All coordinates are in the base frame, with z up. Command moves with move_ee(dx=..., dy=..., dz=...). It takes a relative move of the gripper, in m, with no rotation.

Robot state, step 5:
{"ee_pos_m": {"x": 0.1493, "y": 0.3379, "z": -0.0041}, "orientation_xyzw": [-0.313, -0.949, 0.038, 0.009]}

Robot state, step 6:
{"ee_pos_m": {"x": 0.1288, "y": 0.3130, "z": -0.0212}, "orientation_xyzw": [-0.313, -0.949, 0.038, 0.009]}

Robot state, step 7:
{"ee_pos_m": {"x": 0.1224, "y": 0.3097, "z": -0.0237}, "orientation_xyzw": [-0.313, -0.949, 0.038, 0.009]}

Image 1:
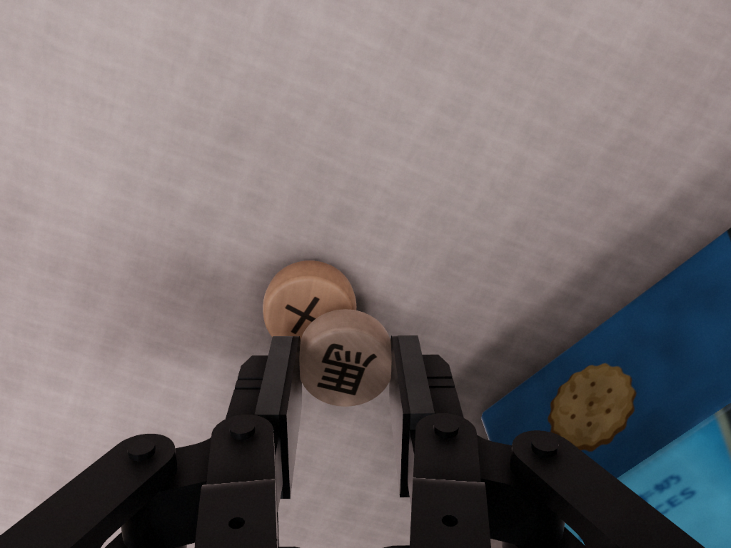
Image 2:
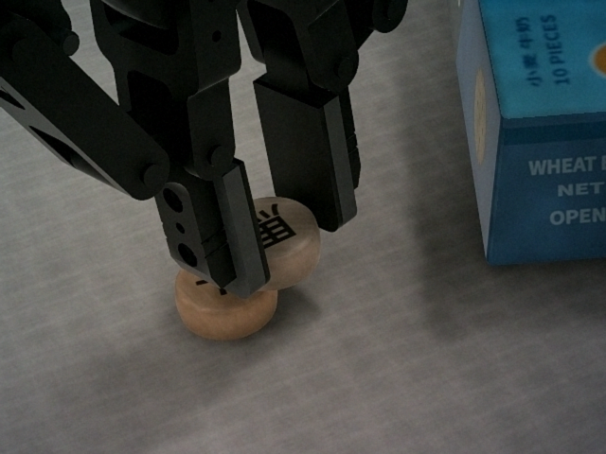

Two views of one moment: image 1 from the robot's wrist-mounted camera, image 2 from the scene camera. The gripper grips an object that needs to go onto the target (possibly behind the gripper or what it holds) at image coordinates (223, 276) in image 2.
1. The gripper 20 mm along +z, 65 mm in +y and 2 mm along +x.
move_ee(dx=0.0020, dy=0.0650, dz=0.0200)
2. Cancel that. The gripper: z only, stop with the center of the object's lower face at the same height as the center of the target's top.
move_ee(dx=0.0000, dy=0.0000, dz=-0.0030)
